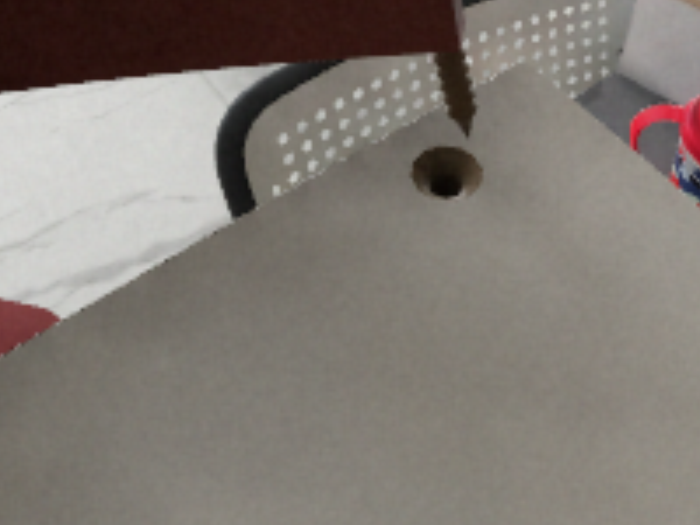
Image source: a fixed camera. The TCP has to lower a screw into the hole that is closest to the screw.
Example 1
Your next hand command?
Swing the screw's back end 13 degrees to the right, pivoting on its leading end. Move the screw 2 mm to the left and 4 mm nearer to the camera. Then push it straight in.
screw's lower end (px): [468, 139]
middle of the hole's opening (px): [446, 173]
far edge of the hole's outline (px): [449, 150]
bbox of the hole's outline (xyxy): [416, 150, 476, 196]
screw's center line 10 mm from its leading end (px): [452, 71]
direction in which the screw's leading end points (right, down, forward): [0.24, 0.62, 0.75]
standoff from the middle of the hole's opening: 1 mm
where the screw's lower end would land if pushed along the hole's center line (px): [468, 143]
